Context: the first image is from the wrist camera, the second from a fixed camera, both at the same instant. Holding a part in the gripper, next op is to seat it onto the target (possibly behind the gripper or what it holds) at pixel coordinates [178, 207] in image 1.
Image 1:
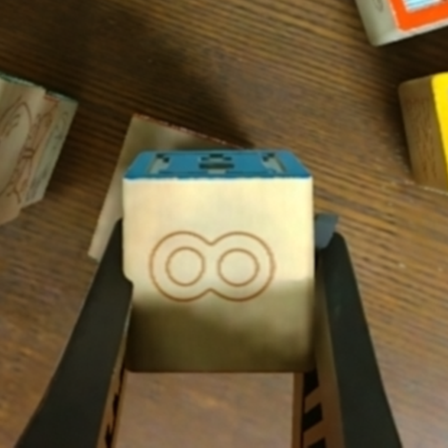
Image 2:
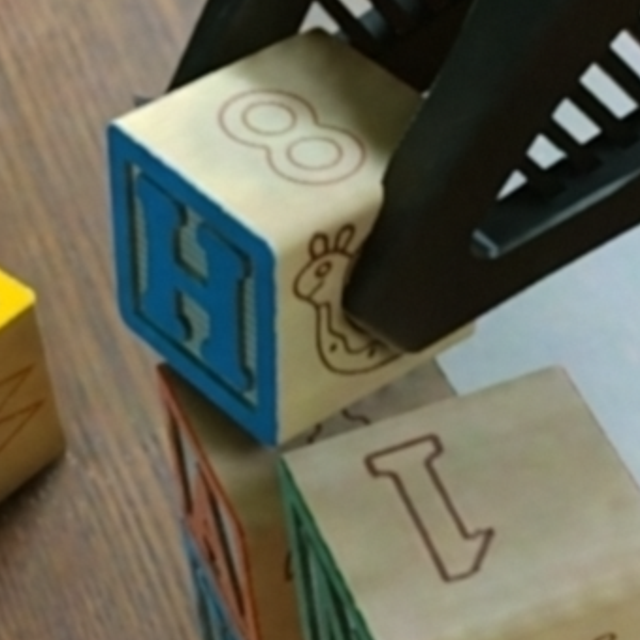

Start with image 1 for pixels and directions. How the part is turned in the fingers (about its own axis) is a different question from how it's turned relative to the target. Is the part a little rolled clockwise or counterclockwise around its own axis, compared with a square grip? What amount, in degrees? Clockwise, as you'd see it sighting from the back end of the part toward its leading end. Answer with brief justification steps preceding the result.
Across its leading end, its midline runs from [141, 227] to [291, 227]
Square in the fingers, that would run from [141, 221] to [291, 233]
So it's rolled about 5° counterclockwise
Final answer: counterclockwise, 5°
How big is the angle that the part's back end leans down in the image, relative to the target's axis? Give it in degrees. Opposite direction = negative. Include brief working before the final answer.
Leading end at [216, 227]
20 mm back along its center line: [217, 256]
If it were straight, that would be at [219, 244]
The difference has a component of 12.9 px down in the image
At about 6.19 px/mm, that's 12.9 / 6.19 = 2.1 mm
Its back end leans asin(2.1 / 20) = 6° that way, so its leading end points up in the image
Final answer: 6
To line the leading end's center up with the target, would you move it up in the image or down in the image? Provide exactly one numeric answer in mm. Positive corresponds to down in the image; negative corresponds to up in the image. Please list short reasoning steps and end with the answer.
Leading end at [216, 227], target at [178, 207]
Gap along the axis ≈ 3.0 mm
Pushed straight on, it lands at [216, 225]
Its miss has a component of 17.7 px down in the image
Scale that way ≈ 5.12 px/mm
Offset = 17.7 / 5.12 = 3.5 mm
Final answer: -3.5
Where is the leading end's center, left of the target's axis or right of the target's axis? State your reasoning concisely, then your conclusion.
Leading end at [216, 227], target at [178, 207]
Gap along the axis ≈ 3.0 mm
Pushed straight on, it lands at [216, 225]
Its miss has a component of 37.2 px right
Scale that way ≈ 4.98 px/mm
Offset = 37.2 / 4.98 = 7.5 mm
Final answer: right
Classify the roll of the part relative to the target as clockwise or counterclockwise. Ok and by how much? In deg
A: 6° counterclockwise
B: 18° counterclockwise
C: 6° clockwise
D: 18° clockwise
B
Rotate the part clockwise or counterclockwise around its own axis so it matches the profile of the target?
clockwise
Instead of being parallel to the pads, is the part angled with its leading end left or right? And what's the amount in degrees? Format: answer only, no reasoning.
0°
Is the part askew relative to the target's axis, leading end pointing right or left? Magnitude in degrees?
right, 1°
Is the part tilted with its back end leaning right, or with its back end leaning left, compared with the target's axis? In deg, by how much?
left, 1°
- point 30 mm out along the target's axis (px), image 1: [172, 228]
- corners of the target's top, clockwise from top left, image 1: [133, 113], [270, 157], [225, 305], [86, 258]
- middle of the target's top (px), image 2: [315, 397]
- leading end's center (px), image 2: [296, 331]
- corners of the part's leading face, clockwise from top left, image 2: [117, 321], [314, 219], [476, 341], [275, 455]
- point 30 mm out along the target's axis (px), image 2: [290, 203]
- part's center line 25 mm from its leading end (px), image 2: [294, 160]
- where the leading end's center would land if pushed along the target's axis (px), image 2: [298, 349]
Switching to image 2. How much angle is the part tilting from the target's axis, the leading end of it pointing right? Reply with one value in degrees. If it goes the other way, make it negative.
-5
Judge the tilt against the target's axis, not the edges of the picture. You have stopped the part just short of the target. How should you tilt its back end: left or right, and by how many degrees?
Left, 5°
